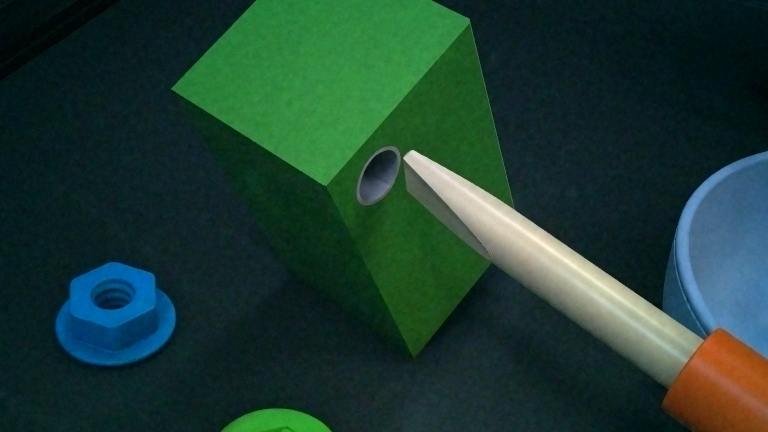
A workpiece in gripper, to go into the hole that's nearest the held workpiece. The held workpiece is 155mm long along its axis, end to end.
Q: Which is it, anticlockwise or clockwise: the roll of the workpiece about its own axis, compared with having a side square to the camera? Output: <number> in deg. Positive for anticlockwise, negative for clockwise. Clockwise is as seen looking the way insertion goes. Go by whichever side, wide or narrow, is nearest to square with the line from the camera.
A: -26

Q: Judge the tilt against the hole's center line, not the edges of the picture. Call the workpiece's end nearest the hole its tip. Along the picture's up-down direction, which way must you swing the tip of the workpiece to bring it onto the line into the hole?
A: Downward

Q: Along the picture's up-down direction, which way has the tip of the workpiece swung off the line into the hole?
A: Upward

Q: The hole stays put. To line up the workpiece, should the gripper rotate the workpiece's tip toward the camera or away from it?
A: Rotate the tip 4° away from the camera.

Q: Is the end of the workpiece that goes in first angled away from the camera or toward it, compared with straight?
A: toward

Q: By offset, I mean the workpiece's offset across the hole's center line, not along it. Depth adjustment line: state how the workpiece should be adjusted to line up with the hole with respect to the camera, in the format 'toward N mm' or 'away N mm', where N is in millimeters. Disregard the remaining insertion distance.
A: away 1.9 mm

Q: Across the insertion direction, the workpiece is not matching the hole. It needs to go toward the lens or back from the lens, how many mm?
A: Back from the lens, 1.9 mm.

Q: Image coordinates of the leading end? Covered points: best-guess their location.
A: (408, 169)

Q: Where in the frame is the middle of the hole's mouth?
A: (378, 176)

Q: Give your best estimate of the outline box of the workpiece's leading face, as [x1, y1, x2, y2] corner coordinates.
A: [401, 147, 414, 190]

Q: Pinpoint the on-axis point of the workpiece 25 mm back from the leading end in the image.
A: (493, 229)

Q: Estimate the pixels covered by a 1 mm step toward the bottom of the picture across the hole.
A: 4.3

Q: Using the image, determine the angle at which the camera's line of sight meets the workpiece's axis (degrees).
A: 66

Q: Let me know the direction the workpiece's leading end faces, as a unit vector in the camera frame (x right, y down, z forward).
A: [-0.74, -0.54, 0.41]

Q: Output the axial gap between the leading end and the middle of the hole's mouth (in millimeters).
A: 6.8

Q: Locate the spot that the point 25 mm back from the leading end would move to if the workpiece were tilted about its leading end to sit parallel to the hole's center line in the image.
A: (495, 221)
